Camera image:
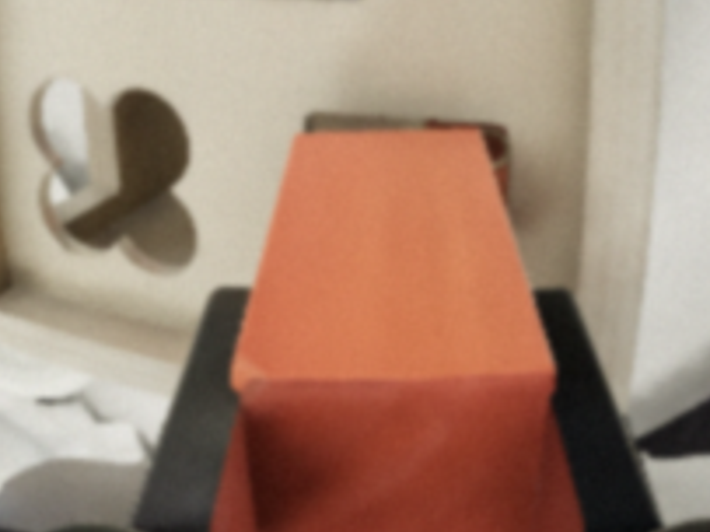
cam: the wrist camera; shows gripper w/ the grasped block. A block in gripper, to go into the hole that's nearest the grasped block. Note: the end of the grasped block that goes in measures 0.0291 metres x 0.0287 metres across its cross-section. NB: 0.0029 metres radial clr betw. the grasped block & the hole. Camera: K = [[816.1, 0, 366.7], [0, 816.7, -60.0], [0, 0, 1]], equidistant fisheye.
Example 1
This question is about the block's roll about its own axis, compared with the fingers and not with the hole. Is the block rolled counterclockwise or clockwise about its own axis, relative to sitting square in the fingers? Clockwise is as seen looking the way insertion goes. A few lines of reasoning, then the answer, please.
Across its leading end, its midline runs from x=298, y=214 to x=479, y=207
Square in the fingers, that would run from x=298, y=211 to x=479, y=210
So it's rolled about 2° counterclockwise
Final answer: counterclockwise
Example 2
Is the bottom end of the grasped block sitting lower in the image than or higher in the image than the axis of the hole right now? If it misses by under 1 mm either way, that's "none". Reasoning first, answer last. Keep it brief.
Leading end at x=389, y=212, hole at x=404, y=216
Gap along the axis ≈ 7.8 mm
Pushed straight in, it lands at x=402, y=194
Its miss has a component of 22.2 px up in the image
Scale that way ≈ 5.38 px/mm
Offset = 22.2 / 5.38 = 4.1 mm
Final answer: higher
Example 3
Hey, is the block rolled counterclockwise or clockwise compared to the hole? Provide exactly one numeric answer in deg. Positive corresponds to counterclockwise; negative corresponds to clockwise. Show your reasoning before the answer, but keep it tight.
Across its leading end, its midline runs from x=298, y=214 to x=479, y=207
Matched to the hole, that would run from x=298, y=213 to x=479, y=208
So it's rolled about 1° counterclockwise
Final answer: +1
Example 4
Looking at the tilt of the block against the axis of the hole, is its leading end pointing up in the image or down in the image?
up
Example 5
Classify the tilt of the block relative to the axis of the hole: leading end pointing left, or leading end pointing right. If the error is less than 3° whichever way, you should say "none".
left
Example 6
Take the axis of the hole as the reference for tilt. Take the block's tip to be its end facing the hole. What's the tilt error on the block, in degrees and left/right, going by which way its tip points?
17° left
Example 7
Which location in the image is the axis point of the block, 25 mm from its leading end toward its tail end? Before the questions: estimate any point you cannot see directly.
x=392, y=298
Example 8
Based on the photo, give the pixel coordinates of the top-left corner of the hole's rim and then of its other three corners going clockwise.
x=304, y=110, x=509, y=125, x=502, y=315, x=311, y=291
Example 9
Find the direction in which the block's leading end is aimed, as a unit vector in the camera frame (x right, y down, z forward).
[0.01, -0.15, 0.99]
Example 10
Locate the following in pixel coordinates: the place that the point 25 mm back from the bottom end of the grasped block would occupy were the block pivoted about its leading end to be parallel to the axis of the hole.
x=335, y=283
